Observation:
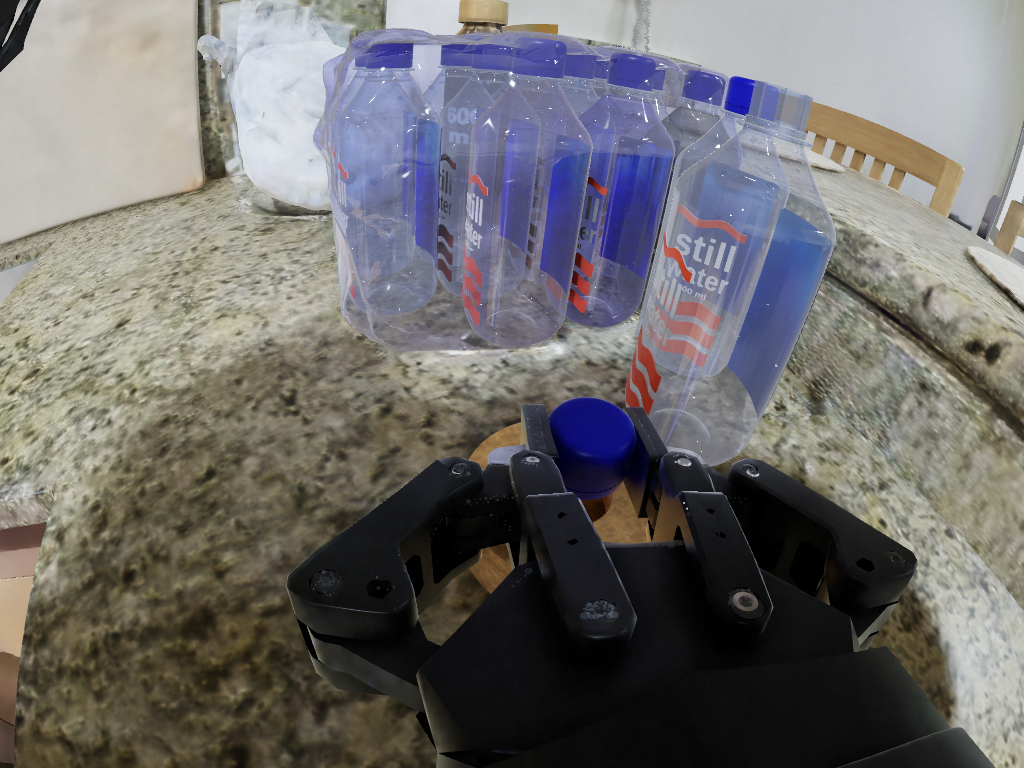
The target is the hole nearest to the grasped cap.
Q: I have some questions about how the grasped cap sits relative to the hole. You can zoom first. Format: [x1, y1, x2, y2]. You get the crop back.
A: [450, 400, 690, 640]
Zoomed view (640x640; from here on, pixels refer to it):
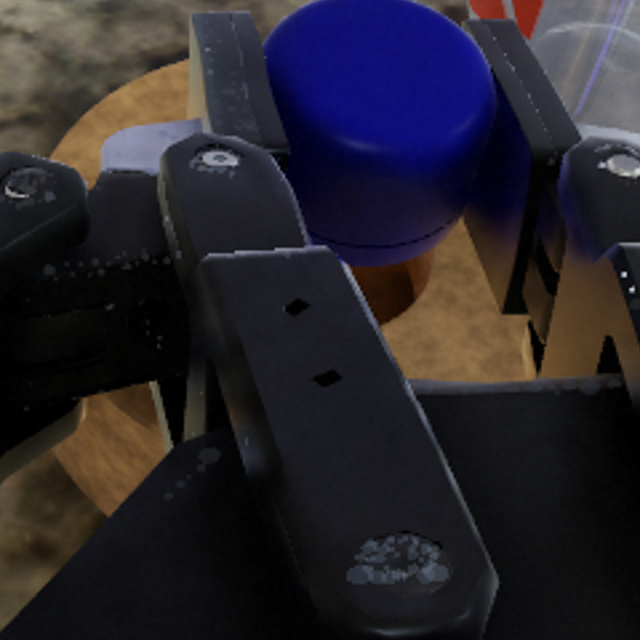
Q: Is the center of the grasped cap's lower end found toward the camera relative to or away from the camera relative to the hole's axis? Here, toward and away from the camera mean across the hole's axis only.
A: toward
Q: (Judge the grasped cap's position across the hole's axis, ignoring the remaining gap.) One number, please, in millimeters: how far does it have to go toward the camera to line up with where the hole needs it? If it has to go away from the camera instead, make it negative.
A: -4 mm
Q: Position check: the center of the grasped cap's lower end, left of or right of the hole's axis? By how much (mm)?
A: right, 3 mm
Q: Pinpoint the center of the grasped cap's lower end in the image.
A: (354, 176)
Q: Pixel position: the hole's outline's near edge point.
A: (288, 329)
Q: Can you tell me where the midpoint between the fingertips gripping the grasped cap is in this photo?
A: (347, 87)
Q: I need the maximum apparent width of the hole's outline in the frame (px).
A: 243 px
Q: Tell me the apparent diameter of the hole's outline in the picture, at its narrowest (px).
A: 182 px
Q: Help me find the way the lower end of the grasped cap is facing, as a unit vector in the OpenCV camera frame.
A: [-0.06, 0.76, 0.65]
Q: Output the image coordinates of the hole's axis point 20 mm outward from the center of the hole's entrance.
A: (341, 137)
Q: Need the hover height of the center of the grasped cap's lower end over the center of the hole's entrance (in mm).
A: 18 mm
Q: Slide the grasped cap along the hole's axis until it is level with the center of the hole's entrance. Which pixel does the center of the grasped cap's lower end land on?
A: (329, 264)
